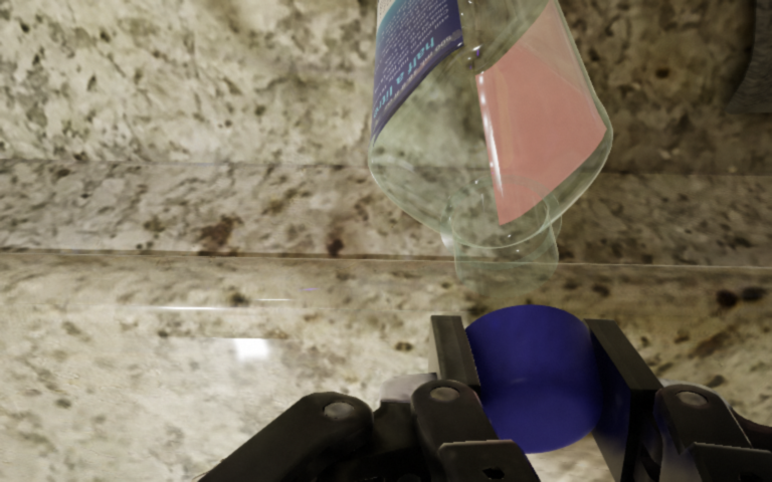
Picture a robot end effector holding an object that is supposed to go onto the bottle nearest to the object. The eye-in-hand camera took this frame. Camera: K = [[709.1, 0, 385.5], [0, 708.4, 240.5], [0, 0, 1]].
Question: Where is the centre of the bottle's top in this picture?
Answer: [506, 262]
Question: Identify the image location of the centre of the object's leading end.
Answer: [522, 348]
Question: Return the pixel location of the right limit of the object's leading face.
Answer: [590, 339]
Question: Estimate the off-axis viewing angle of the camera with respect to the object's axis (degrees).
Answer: 52
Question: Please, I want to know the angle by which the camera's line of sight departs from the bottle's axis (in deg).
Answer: 44
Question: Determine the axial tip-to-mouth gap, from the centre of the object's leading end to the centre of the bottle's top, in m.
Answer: 0.0211
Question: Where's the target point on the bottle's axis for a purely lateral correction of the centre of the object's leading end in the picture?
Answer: [517, 326]
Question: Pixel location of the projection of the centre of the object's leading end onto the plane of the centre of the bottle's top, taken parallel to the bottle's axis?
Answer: [511, 284]
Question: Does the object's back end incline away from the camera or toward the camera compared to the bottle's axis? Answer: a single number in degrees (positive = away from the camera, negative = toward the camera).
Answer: 1
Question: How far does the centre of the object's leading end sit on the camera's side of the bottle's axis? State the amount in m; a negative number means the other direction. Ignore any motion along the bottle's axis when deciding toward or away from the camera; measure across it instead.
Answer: -0.0080
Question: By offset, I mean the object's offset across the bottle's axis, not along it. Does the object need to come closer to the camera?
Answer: Yes.
